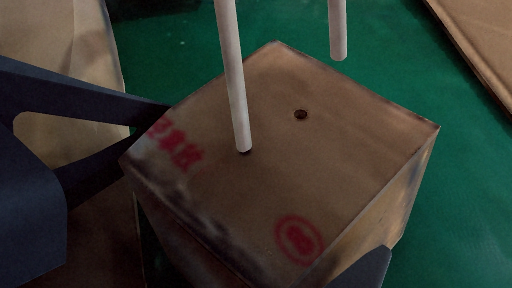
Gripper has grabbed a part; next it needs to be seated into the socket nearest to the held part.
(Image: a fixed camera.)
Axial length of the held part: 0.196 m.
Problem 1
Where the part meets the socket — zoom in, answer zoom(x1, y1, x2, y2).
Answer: zoom(230, 0, 400, 170)
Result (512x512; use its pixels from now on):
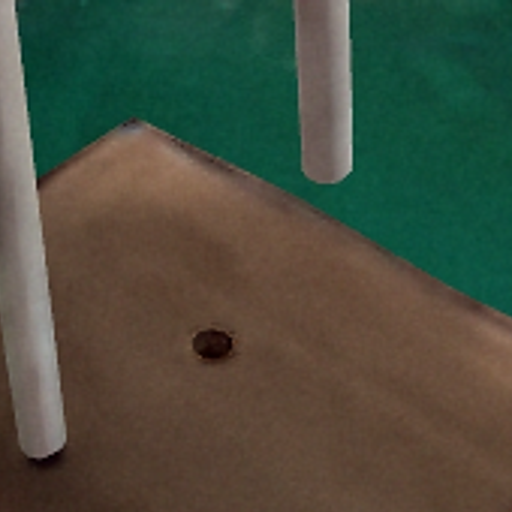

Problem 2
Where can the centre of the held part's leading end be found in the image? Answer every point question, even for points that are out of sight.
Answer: [327, 173]

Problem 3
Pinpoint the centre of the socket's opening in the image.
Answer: [212, 344]

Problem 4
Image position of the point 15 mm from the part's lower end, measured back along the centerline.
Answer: [322, 36]

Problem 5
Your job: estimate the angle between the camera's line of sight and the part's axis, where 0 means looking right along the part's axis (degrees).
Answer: 53°

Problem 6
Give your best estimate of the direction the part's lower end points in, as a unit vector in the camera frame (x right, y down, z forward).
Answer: [0.16, 0.67, 0.72]

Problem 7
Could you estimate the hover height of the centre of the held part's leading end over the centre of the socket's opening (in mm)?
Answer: 22.3 mm

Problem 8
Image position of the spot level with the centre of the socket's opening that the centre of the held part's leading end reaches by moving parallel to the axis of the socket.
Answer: [306, 336]

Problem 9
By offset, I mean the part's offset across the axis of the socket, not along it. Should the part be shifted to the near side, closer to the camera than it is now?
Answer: Yes

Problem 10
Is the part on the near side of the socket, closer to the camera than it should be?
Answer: No

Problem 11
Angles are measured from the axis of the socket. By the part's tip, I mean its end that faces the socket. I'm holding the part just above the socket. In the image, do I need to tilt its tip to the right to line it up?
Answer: No

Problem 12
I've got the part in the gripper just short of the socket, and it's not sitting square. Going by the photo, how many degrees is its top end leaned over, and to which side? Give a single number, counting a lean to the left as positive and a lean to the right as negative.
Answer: 8°

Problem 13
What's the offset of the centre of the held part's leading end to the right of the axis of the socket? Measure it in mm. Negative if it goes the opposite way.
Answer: 10.0
